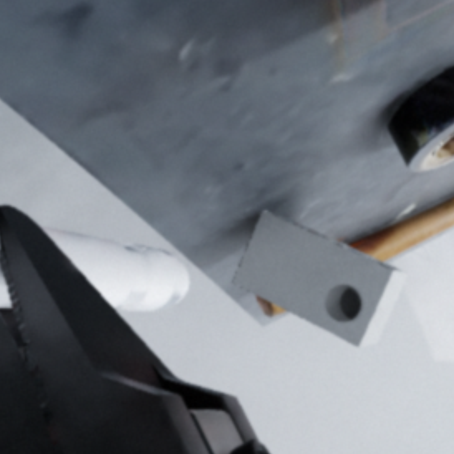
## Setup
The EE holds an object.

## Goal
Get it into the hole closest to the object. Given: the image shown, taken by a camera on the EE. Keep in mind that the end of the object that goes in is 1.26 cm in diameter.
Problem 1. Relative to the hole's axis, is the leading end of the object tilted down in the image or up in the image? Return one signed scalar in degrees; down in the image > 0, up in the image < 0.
+1
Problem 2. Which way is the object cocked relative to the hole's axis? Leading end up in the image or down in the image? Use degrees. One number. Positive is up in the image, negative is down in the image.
-1
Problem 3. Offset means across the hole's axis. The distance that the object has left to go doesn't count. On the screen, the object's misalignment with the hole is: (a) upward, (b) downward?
(a) upward
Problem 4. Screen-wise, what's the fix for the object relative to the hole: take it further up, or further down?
Take it further down on the screen.
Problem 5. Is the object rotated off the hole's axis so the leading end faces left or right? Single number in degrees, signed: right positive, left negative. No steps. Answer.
-6
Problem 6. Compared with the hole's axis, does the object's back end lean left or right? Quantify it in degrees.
Right, 6°
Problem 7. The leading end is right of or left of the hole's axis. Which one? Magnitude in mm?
Left, 0.4 mm
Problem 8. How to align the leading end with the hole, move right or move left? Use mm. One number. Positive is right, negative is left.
+0.4
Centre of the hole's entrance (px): (343,303)
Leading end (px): (170,281)
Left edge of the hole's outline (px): (324,303)
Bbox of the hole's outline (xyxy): [325, 284, 361, 322]
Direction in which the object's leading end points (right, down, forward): [0.46, -0.02, 0.89]
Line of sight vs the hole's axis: 14°
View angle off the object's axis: 23°
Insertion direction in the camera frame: [0.55, -0.04, 0.84]
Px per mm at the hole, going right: 2.4
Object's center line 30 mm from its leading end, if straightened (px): (87,278)
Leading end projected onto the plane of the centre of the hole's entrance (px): (342,290)
